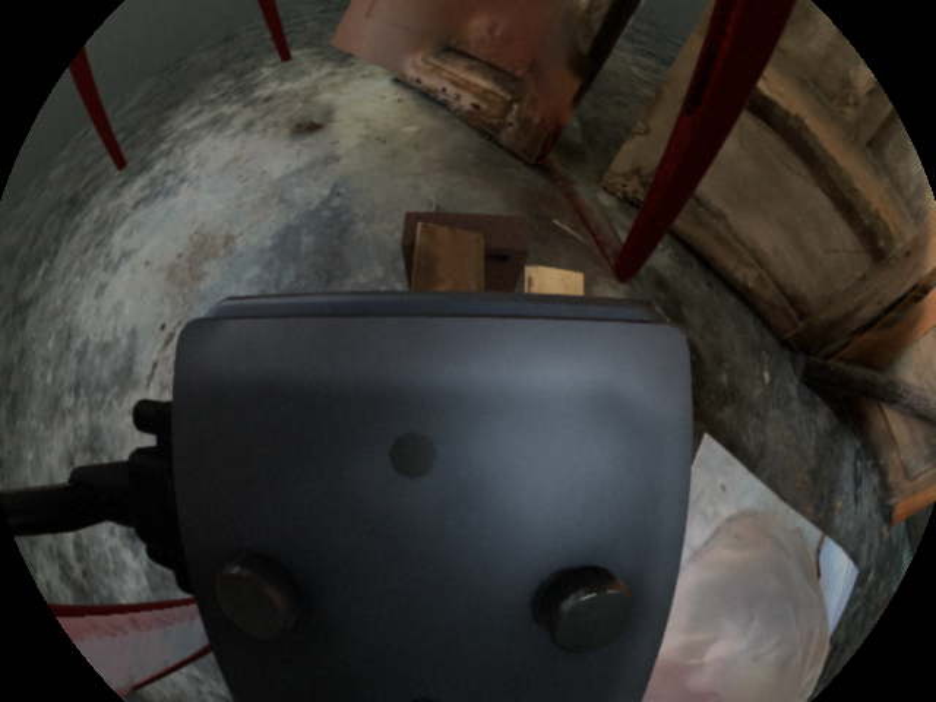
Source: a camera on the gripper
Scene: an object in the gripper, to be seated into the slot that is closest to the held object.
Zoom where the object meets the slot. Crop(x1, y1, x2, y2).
crop(350, 100, 590, 340)
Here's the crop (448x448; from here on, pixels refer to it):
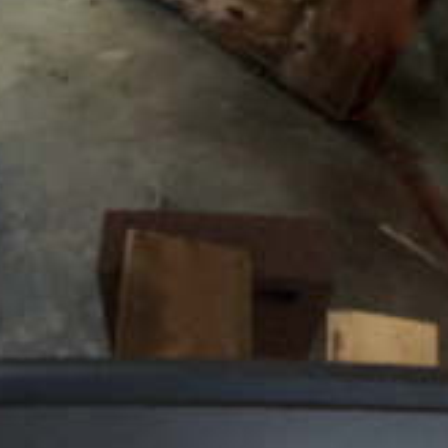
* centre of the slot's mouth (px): (239, 294)
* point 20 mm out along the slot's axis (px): (239, 336)
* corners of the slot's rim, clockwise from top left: (181, 285), (298, 291), (294, 304), (180, 298)
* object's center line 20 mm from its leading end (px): (187, 290)
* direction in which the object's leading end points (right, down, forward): [0.01, -0.95, 0.31]
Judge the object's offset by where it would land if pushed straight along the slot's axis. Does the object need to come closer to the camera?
No.
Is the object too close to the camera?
Yes.
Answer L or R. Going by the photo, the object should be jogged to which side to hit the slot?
R
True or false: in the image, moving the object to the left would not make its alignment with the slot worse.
False
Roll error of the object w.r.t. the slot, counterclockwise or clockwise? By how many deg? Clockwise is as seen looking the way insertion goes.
12° clockwise
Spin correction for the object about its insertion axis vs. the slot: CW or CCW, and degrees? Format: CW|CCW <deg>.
CCW 12
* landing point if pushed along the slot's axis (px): (189, 241)
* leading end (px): (189, 244)
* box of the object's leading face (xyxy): [125, 228, 254, 261]
